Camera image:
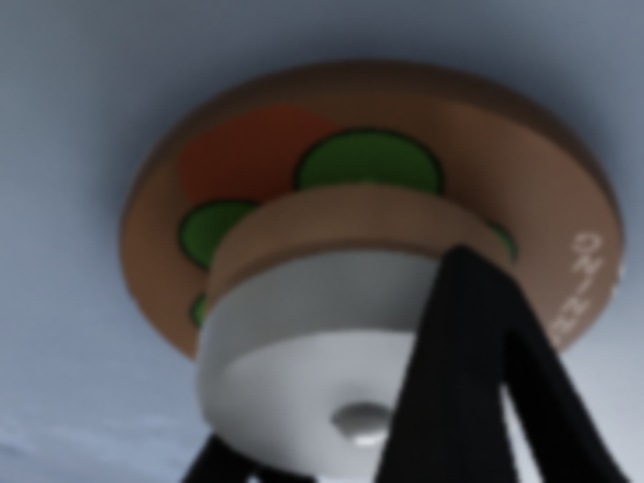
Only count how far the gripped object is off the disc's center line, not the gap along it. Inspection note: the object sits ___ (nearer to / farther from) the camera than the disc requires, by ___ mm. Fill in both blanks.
Nearer to, 2.4 mm
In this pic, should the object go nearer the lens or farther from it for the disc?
Farther
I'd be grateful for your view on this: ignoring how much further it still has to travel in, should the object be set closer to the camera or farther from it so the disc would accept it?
farther
